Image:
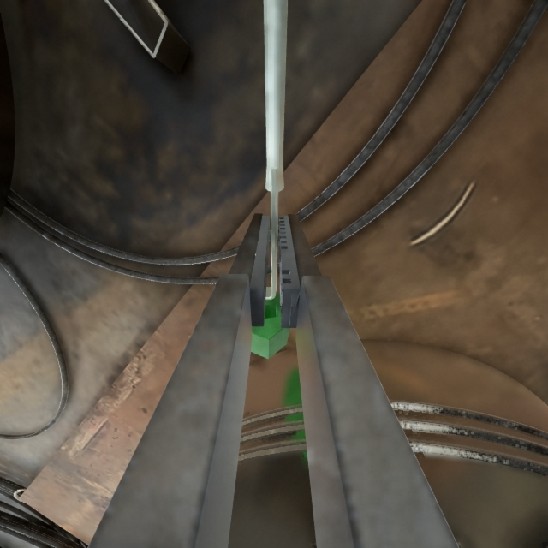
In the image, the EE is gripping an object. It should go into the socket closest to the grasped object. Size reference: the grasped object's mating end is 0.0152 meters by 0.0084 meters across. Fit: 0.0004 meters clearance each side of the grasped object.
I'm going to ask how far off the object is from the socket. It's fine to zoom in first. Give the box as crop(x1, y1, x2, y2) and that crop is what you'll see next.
crop(210, 240, 310, 340)
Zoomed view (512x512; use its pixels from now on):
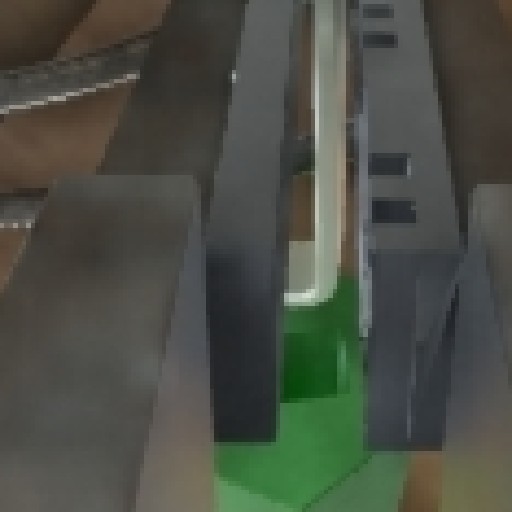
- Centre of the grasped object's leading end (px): (273, 277)
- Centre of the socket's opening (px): (282, 367)
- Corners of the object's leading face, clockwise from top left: (226, 244), (330, 253), (322, 312), (213, 303)
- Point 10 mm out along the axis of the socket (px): (282, 331)
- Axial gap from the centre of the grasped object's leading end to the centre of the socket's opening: 17 mm
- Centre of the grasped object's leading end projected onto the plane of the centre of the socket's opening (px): (275, 345)
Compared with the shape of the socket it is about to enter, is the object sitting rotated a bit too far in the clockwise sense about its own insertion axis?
Yes
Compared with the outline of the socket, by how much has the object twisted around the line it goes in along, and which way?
Clockwise, 15°.
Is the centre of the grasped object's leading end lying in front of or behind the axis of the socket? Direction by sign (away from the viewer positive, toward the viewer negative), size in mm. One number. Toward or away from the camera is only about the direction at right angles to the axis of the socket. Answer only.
3
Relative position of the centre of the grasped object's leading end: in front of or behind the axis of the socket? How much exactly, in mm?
Behind, 3 mm
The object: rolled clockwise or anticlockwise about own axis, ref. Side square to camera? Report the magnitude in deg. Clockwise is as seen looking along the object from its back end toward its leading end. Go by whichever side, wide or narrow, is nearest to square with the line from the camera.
Clockwise, 10°
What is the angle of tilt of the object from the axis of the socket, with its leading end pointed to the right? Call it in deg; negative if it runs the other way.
1
